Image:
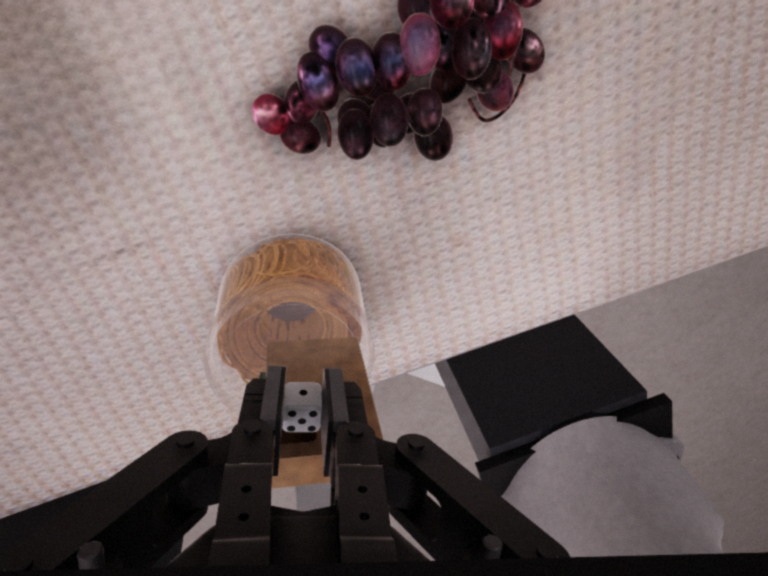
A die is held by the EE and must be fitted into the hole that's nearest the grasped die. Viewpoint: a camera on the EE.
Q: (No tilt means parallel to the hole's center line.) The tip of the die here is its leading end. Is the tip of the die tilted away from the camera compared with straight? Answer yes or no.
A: yes

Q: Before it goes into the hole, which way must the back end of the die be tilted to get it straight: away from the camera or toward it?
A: The back end must be tilted 4° away from the camera.

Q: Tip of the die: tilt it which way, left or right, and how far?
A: 4° to the right

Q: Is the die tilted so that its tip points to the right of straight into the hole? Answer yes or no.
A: no

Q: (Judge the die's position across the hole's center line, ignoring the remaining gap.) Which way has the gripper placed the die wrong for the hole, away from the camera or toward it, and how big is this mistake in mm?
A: Toward the camera, 3 mm.

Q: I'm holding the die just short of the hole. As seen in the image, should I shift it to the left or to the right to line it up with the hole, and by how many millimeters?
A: To the left, 2 mm
